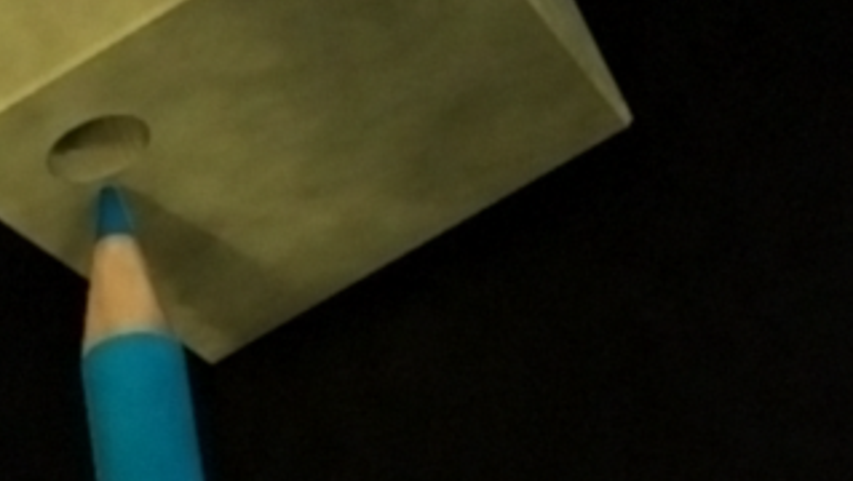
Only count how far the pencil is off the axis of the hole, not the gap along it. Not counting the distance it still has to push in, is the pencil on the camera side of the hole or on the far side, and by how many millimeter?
On the far side, 4.1 mm.
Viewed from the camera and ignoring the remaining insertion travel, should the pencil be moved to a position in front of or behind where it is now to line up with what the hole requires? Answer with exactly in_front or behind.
in_front
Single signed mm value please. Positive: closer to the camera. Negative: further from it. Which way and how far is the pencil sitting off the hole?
-4.1
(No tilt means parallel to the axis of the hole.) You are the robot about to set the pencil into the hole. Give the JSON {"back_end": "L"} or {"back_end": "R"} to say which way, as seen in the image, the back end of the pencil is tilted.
{"back_end": "L"}
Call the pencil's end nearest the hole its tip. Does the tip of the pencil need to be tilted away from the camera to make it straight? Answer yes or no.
no
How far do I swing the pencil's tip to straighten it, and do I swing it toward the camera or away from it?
5°, toward the camera
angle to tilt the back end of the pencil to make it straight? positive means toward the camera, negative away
-5°
